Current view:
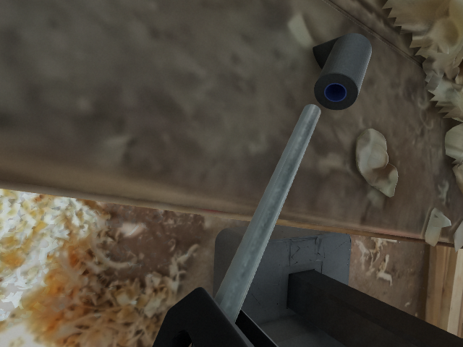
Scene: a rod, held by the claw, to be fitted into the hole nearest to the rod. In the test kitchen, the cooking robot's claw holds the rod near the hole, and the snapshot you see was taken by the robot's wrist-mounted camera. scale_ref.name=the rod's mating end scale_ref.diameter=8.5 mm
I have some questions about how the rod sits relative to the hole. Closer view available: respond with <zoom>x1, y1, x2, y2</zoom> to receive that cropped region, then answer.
<zoom>260, 60, 360, 160</zoom>
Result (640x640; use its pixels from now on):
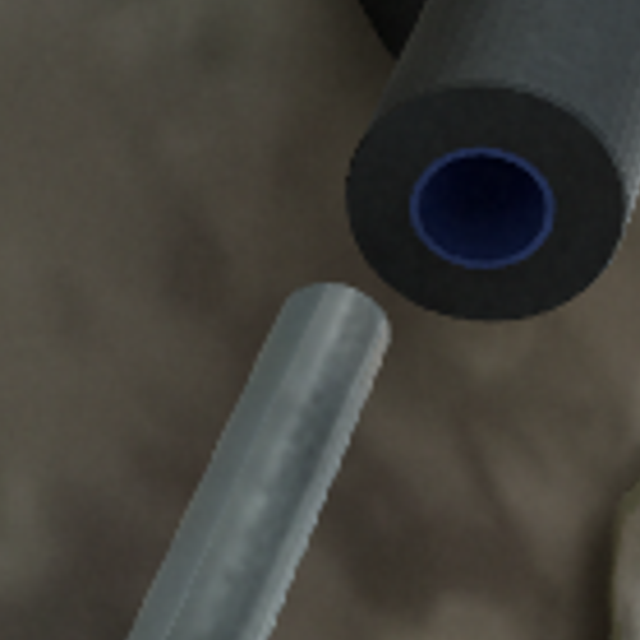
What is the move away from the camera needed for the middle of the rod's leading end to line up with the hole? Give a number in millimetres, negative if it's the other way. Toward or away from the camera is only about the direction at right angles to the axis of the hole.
-4.7
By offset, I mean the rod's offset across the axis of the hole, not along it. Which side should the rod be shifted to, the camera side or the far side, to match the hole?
The camera side, 4.7 mm.
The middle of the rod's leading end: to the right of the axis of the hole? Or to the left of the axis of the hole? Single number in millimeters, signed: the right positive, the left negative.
-6.8
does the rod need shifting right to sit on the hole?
yes
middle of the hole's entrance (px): (481, 209)
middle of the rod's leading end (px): (336, 322)
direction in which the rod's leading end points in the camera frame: [0.41, -0.72, 0.56]
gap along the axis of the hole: 12.5 mm
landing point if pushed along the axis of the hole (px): (378, 228)
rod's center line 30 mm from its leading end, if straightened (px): (218, 589)
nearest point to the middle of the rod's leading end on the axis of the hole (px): (443, 306)
